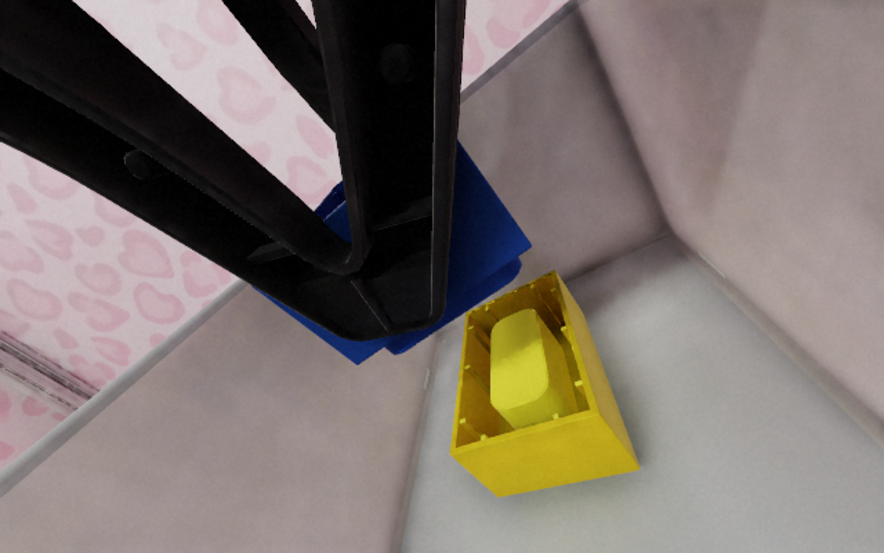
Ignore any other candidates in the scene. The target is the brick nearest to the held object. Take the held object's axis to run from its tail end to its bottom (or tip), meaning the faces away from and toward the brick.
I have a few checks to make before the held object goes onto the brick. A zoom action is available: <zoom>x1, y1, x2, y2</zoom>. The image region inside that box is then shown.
<zoom>270, 63, 760, 553</zoom>
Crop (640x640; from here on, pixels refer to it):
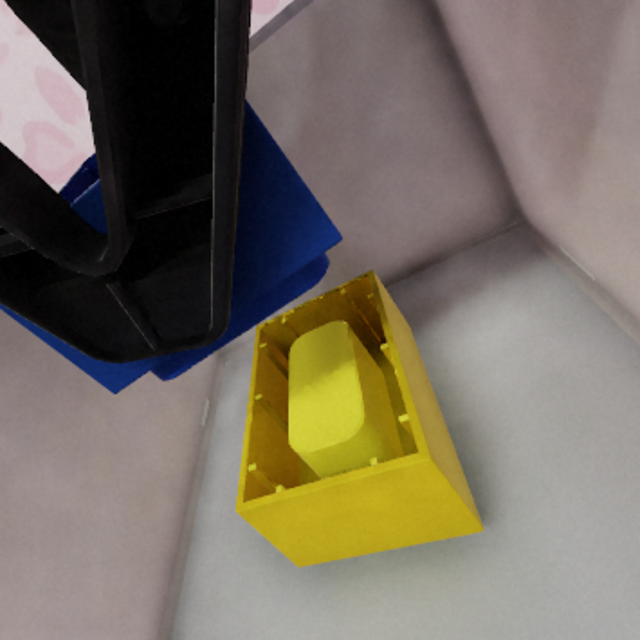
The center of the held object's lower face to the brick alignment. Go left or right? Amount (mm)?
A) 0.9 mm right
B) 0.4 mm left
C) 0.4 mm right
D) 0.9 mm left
D
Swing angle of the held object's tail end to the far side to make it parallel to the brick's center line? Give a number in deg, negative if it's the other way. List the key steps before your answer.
If it were straight, the held object would be seen about 71° from end-on
It's seen about 67° from end-on
Its tail end leans 71 - 67 = 4° to the near side, so its bottom points to the far side
So: 4
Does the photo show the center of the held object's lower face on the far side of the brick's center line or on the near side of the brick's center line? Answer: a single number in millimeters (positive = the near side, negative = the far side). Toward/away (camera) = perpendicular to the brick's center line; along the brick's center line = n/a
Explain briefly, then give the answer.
Bottom at [229, 254], brick at [315, 370]
Gap along the axis ≈ 30.0 mm
Pushed straight on, it lands at [323, 373]
Its miss has a component of 7.4 px to the near side
Scale that way ≈ 3.44 px/mm
Offset = 7.4 / 3.44 = 2.2 mm
So: 2.2
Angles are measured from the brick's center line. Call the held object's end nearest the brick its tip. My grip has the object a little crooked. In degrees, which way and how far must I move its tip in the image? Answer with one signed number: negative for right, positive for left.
3°
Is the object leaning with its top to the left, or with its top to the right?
Top to the left
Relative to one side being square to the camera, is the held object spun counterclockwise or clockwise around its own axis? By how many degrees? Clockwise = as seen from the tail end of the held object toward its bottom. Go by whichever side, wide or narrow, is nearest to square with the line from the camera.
14° clockwise
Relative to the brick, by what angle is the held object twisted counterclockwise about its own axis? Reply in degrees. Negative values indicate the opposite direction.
10
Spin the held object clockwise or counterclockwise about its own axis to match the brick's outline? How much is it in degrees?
10° clockwise
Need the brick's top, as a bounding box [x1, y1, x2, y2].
[233, 267, 433, 513]
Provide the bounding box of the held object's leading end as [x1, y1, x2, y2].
[158, 166, 338, 391]
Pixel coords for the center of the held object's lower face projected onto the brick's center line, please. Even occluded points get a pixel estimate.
[222, 254]
